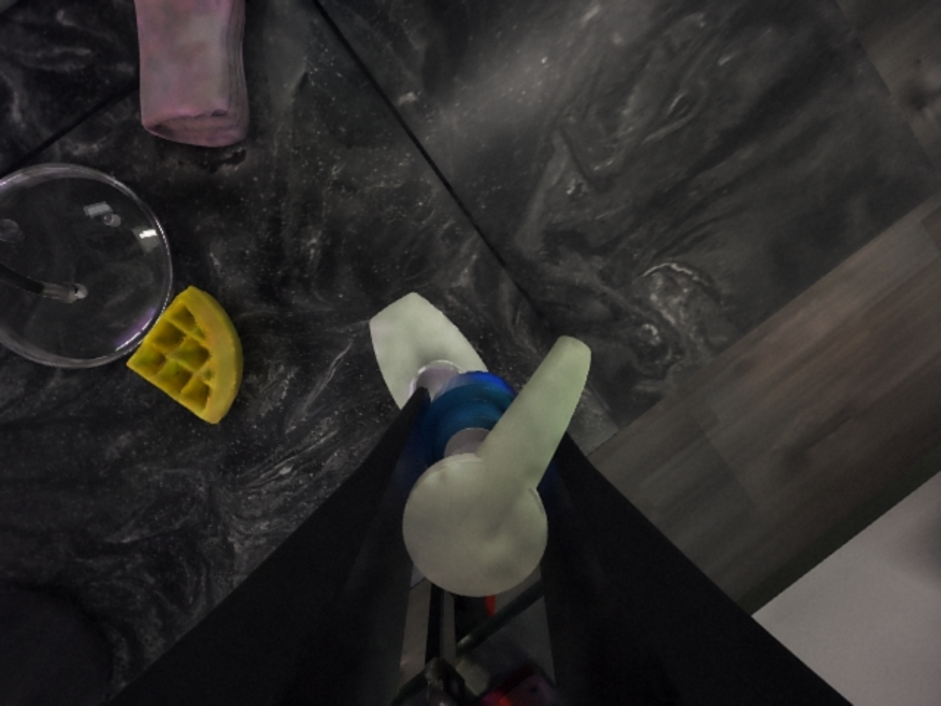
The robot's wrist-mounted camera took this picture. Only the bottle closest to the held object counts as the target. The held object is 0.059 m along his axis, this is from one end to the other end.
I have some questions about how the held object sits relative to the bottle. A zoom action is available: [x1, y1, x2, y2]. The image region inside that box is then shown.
[370, 310, 610, 550]
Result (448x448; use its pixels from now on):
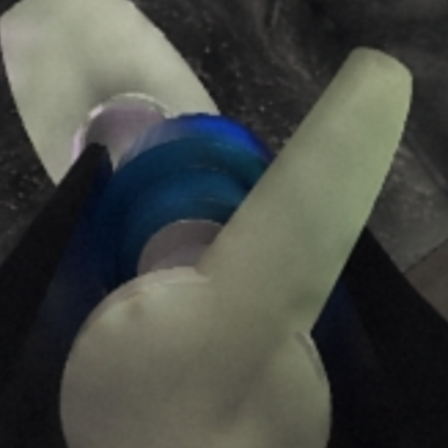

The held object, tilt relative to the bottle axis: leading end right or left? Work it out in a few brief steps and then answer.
Leading end at (197, 197)
50 mm back along its center line: (196, 351)
If it were straight, that would be at (231, 324)
The difference has a component of 34.7 px left
At about 10.56 px/mm, that's 34.7 / 10.56 = 3.3 mm
Its back end leans asin(3.3 / 50) = 4° that way, so its leading end points right
Answer: right

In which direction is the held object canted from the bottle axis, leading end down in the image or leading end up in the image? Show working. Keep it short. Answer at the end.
Leading end at (197, 197)
50 mm back along its center line: (196, 351)
If it were straight, that would be at (231, 324)
The difference has a component of 27.8 px down in the image
At about 10.35 px/mm, that's 27.8 / 10.35 = 2.7 mm
Its back end leans asin(2.7 / 50) = 3° that way, so its leading end points up in the image
Answer: up

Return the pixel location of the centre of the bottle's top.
(129, 154)

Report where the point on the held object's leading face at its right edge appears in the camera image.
(285, 197)

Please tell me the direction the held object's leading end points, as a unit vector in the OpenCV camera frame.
[0.02, -0.10, 0.99]

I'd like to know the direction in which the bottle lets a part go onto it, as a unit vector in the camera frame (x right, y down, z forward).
[-0.05, -0.05, 1.00]

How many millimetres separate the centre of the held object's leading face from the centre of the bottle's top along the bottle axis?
Hard to tell from nearly end-on: about 25 to 40 mm. A side view would settle it.

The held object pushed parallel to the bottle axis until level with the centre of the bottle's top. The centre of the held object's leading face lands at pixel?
(188, 161)
